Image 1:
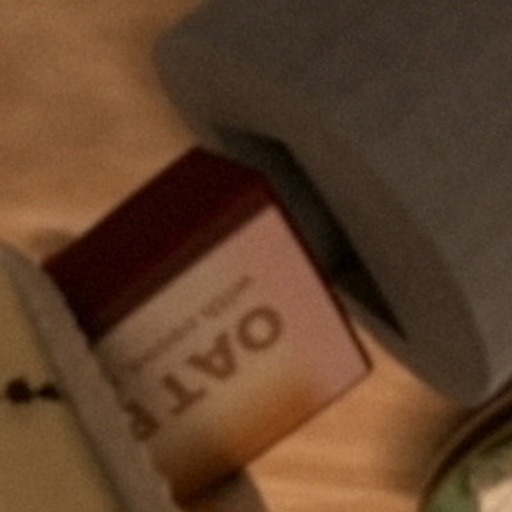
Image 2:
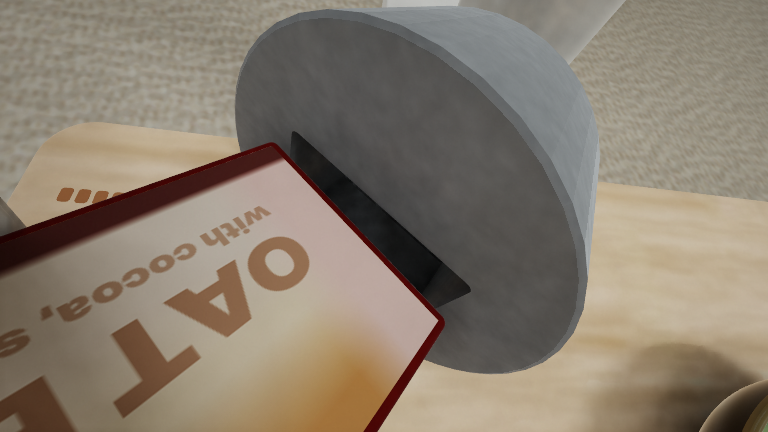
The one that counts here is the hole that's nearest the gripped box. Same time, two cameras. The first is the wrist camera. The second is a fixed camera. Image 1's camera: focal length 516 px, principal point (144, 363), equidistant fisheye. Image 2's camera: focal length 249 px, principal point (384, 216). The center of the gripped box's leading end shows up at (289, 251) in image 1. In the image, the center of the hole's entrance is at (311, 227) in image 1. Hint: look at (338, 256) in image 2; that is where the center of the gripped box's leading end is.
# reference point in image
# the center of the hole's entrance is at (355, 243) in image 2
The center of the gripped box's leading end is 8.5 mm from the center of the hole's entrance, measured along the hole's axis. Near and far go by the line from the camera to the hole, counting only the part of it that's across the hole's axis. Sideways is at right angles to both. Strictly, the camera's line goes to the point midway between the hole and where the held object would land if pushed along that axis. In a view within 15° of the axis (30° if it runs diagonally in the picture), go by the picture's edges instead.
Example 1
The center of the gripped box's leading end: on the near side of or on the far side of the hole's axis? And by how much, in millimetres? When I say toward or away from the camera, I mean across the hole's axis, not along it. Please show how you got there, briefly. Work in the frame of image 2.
Image 2: leading end at (338, 256), hole at (355, 243)
Image 1: leading end at (289, 251), hole at (311, 227)
Let g be the gap along the axis, d the offset away from image 2's camera, and s the offset downward in image 2
s ≈ -0.6 mm
In image 2 it looks 6.4 mm out along the axis: 0.87 g + 0.49 d = 6.4
In image 1 it looks 0.8 mm across the axis (down is positive): -0.64 d + 0.77 s = 0.8
Solving: g = 8.5 mm, d = -2.0 mm
Answer: near side, 2.0 mm

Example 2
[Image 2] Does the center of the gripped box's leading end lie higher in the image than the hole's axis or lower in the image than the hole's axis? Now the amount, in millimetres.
higher, 0.6 mm

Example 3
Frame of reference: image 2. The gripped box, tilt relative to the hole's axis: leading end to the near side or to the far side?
near side
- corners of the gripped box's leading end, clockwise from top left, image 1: (196, 141), (262, 167), (378, 371), (304, 300)
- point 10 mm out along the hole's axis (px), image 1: (282, 253)
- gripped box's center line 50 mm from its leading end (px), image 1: (130, 374)
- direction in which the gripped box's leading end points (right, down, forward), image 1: [0.78, -0.60, -0.18]
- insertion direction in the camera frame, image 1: [0.73, -0.65, -0.20]
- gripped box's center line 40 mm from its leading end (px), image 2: (191, 372)
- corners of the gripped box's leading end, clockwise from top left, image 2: (274, 137), (451, 320), (384, 343), (275, 220)
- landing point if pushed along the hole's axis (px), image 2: (356, 239)
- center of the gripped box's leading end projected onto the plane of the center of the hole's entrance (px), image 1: (314, 228)

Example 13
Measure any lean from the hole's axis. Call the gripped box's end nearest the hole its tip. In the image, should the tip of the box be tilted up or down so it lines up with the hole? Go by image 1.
up

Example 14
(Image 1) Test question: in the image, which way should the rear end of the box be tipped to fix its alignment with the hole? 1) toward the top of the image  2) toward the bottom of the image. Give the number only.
2
